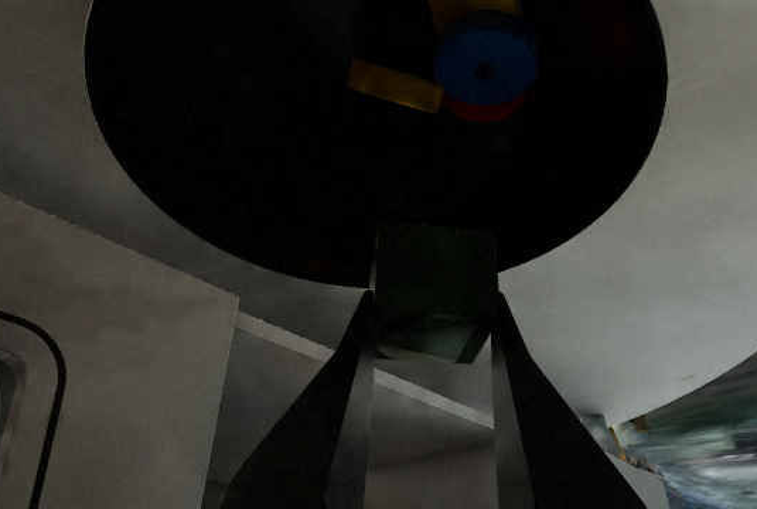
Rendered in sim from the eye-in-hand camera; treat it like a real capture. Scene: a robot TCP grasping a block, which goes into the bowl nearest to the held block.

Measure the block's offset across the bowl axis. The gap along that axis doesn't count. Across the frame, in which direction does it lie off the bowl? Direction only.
right
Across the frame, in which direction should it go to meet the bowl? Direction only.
left
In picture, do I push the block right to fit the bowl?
No
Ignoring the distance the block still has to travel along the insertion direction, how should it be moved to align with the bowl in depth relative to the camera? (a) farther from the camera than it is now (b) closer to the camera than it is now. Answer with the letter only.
b
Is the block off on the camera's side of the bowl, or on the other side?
the other side
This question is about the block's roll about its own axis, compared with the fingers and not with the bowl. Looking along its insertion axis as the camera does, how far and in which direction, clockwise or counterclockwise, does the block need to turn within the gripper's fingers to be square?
It needs to turn 10° counterclockwise in the fingers.
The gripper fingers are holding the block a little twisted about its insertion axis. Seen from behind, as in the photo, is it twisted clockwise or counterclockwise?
Clockwise
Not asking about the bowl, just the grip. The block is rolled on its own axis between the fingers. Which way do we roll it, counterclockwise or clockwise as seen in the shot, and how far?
Counterclockwise, 10°
